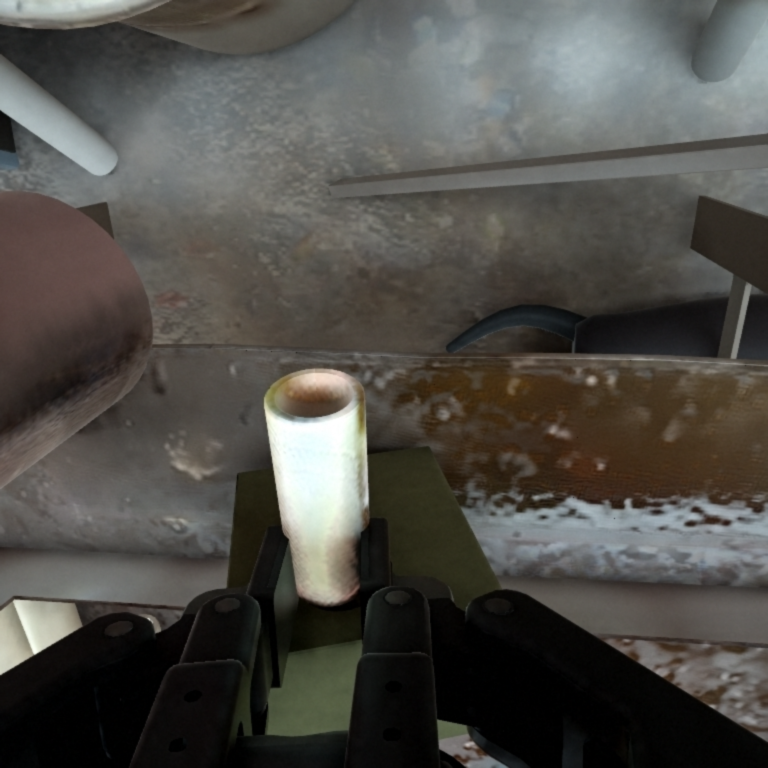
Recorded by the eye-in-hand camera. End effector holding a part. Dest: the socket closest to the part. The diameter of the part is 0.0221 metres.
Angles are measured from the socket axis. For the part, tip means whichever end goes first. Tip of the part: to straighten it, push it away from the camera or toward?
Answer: Toward
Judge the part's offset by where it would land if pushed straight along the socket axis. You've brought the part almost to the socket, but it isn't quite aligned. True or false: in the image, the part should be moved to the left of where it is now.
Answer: False
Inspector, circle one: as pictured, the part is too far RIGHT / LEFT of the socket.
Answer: Left
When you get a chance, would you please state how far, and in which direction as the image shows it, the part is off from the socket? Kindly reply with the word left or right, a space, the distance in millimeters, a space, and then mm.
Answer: left 2.9 mm
